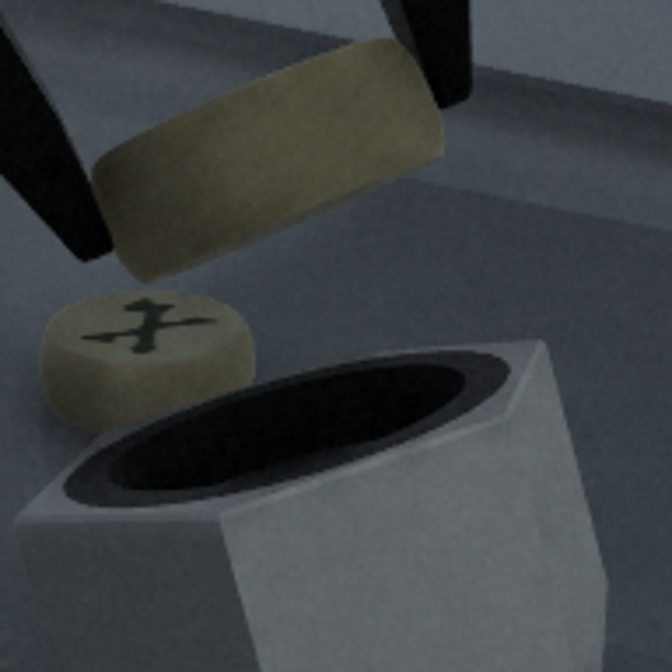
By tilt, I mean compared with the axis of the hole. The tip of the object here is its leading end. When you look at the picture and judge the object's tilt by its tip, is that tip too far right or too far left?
The tip is too far right.

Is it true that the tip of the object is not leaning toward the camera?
No

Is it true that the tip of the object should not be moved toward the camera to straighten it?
Yes

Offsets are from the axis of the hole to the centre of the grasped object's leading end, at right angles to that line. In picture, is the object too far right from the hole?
Yes

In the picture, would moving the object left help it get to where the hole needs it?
Yes

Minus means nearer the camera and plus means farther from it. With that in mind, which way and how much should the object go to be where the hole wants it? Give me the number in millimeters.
-3 mm
